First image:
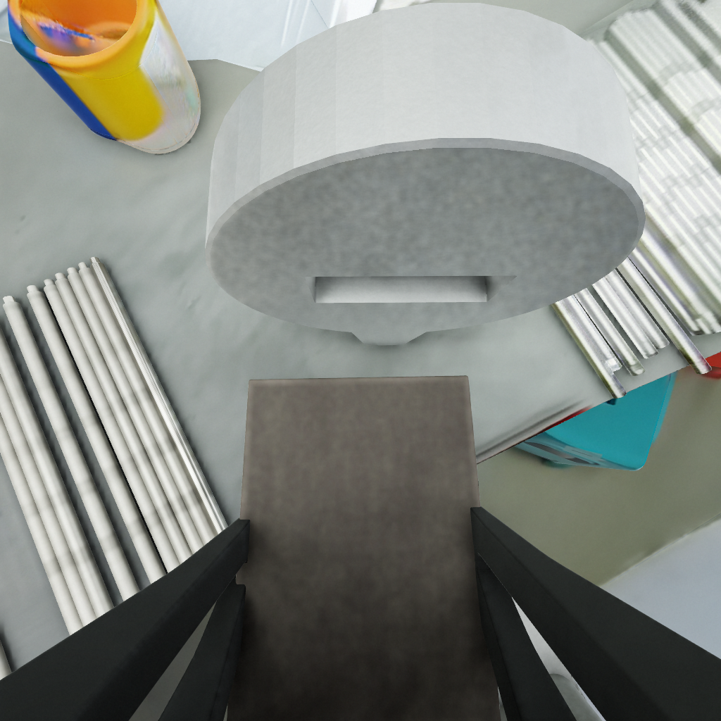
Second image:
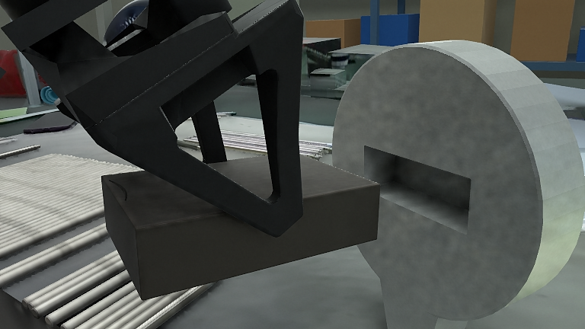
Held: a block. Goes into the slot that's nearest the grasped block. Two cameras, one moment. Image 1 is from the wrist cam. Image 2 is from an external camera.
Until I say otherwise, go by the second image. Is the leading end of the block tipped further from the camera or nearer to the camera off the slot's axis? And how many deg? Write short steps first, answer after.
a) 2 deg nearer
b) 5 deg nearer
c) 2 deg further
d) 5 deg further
Leading end at (331, 190)
50 mm back along its center line: (236, 207)
If it were straight, that would be at (236, 215)
The difference has a component of 1.5 px nearer to the camera
At about 0.8 px/mm, that's 1.5 / 0.8 = 1.9 mm
Its back end leans asin(1.9 / 50) = 2° that way, so its leading end points further from the camera
Final answer: c

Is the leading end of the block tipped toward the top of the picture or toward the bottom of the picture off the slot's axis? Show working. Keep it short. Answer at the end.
Leading end at (331, 190)
50 mm back along its center line: (236, 207)
If it were straight, that would be at (236, 215)
The difference has a component of 7.5 px toward the top of the picture
At about 2.34 px/mm, that's 7.5 / 2.34 = 3.2 mm
Its back end leans asin(3.2 / 50) = 4° that way, so its leading end points toward the bottom of the picture
Final answer: Down

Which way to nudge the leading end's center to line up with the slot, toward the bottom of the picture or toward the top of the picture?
Down

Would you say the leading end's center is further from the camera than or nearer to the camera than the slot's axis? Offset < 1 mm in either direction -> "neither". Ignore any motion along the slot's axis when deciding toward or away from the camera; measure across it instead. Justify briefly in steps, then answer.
The second image: leading end at (331, 190), slot at (409, 185)
The first image: leading end at (358, 383), slot at (405, 290)
Let g be the gap along the axis, d the offset away from the second image's camera, and s the offset downward in the second image
s ≈ -7.3 mm
In the second image it looks 35.7 mm out along the axis: 0.75 g + 0.66 d + 0.01 s = 35.7
In the first image it looks -17.3 mm across the axis (right is positive): -0.96 d + 0.29 s = -17.3
Solving: g = 33.8 mm, d = 15.8 mm
Final answer: Further
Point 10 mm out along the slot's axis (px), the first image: (406, 317)
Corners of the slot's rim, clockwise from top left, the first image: (304, 276), (517, 275), (487, 301), (314, 302)
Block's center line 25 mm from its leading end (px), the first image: (359, 458)
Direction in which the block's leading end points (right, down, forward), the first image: [-0.02, -0.97, 0.23]
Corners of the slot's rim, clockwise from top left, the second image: (364, 145), (471, 178), (467, 235), (364, 189)
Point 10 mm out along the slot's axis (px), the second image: (394, 189)
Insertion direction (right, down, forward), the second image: [0.86, -0.19, 0.47]
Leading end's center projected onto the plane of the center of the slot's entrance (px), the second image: (385, 176)
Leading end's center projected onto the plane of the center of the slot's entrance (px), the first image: (358, 291)

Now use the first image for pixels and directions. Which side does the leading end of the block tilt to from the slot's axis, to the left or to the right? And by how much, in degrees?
1 deg left

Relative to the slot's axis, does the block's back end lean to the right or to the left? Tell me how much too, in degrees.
1 deg right

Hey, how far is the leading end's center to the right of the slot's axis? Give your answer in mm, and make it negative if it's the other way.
-17.4
